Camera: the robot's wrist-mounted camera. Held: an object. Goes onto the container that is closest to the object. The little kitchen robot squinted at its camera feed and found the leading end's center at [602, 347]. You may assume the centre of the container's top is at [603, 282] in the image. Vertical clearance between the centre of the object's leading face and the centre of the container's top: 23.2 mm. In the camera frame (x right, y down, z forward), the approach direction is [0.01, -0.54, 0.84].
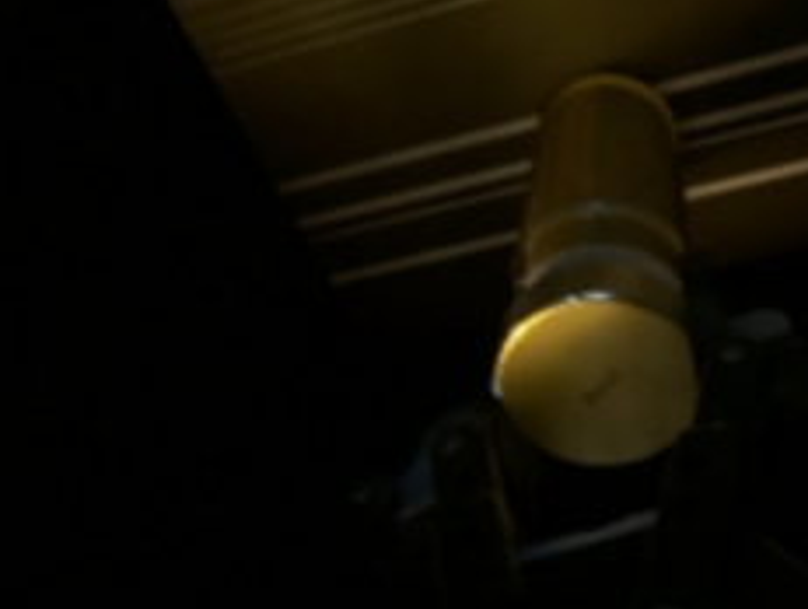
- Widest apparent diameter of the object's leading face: 205 px
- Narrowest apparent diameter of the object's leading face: 165 px
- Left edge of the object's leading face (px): [499, 344]
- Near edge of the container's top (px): [605, 208]
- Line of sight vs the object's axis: 37°
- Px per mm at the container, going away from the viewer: 3.3
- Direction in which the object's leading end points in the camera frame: [0.00, -0.47, 0.88]
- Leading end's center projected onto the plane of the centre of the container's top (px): [604, 280]

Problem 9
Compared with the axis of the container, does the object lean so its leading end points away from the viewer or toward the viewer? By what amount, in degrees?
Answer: Away, 5°
